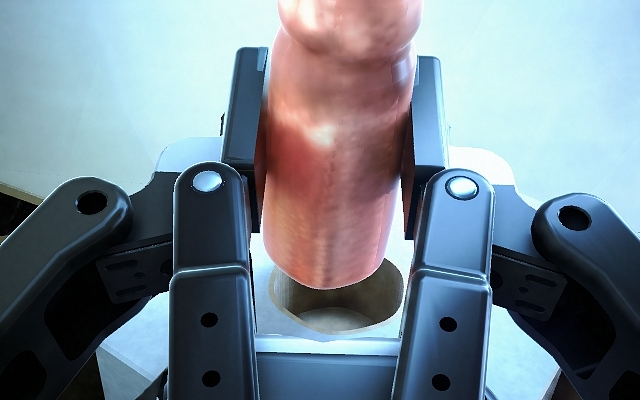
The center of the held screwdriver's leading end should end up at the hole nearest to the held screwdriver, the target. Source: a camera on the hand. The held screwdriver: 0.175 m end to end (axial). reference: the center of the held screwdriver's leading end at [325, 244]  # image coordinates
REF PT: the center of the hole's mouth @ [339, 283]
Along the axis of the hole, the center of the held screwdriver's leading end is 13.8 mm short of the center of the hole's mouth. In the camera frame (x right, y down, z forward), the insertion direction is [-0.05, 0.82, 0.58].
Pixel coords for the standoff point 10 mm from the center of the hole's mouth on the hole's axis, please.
[341, 255]

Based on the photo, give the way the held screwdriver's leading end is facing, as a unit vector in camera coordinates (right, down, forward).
[-0.06, 0.65, 0.76]

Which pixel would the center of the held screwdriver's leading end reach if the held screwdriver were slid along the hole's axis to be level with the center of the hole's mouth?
[322, 283]

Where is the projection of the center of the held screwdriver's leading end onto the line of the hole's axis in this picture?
[342, 244]

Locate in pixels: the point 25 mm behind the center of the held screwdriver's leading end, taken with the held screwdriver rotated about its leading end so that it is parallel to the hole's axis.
[330, 165]

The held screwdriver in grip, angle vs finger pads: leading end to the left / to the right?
Left

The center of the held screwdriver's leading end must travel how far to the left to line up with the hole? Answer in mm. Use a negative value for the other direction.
-5

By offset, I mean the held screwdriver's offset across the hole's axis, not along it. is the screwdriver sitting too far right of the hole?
no

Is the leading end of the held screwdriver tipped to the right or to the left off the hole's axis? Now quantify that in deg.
2° left

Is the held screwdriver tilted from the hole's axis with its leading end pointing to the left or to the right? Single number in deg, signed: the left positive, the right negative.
+2

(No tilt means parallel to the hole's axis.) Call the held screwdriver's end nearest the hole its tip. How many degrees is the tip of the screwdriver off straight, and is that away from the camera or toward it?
14°, away from the camera

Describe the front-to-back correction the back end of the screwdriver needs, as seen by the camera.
Leaning away from the camera

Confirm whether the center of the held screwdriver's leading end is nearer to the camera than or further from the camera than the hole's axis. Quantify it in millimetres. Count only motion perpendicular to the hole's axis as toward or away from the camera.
0 mm
